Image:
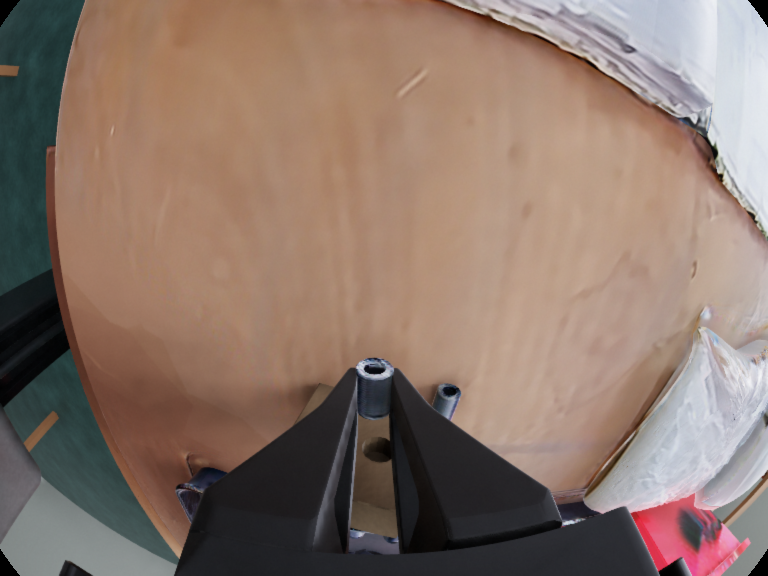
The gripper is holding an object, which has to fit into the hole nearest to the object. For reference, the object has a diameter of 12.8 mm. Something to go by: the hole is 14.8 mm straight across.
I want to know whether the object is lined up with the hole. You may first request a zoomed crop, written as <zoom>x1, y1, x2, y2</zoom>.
<zoom>270, 330, 440, 500</zoom>
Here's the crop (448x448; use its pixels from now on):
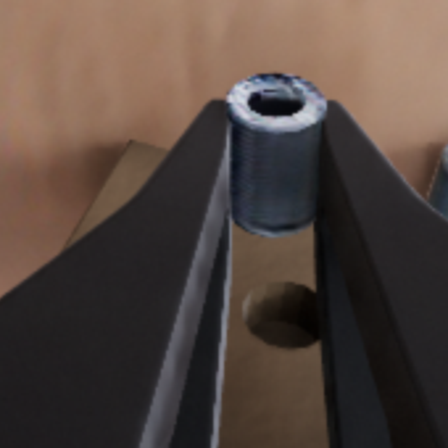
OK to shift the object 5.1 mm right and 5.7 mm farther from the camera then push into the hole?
No. Tilt the object's back end 6.3° right, pivoting on its leading end. Then make that move, and guide it straight in.
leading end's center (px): (273, 207)
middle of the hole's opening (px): (286, 314)
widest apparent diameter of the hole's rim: 91 px
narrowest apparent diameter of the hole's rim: 66 px
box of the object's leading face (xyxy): [227, 177, 319, 240]
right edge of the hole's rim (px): (331, 322)
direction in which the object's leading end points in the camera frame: [-0.03, 0.93, 0.36]
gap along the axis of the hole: 28.8 mm
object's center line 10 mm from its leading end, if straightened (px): (283, 152)
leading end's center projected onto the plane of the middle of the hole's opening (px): (250, 334)
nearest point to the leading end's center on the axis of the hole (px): (314, 188)
